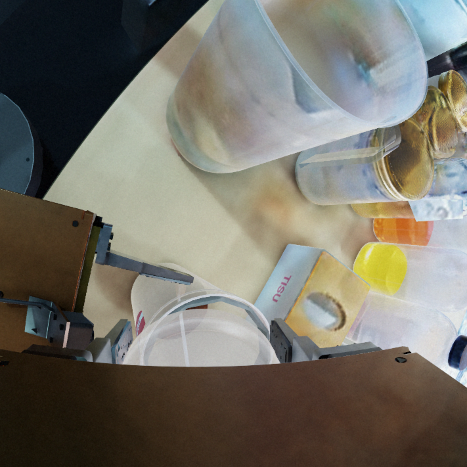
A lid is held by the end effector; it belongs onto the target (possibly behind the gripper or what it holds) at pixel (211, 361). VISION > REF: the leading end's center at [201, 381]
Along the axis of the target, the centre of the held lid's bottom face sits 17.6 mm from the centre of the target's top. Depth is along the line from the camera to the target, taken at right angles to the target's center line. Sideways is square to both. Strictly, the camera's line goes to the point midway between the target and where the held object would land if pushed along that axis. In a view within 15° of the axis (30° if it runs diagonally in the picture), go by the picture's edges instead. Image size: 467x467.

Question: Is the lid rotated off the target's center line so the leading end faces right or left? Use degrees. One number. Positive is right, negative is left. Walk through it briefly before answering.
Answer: Leading end at [201, 381]
10 mm back along its center line: [201, 390]
If it were straight, that would be at [205, 389]
The difference has a component of 3.8 px left
At about 1.69 px/mm, that's 3.8 / 1.69 = 2.2 mm
Its back end leans asin(2.2 / 10) = 13° that way, so its leading end points right
=> 13

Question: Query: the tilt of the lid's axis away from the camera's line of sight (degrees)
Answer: 30°

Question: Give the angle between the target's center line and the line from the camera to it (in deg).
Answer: 31°

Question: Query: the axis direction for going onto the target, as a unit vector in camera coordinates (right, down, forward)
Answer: [-0.24, -0.01, 0.97]

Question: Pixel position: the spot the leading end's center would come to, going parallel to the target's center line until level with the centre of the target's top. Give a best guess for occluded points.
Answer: [193, 369]
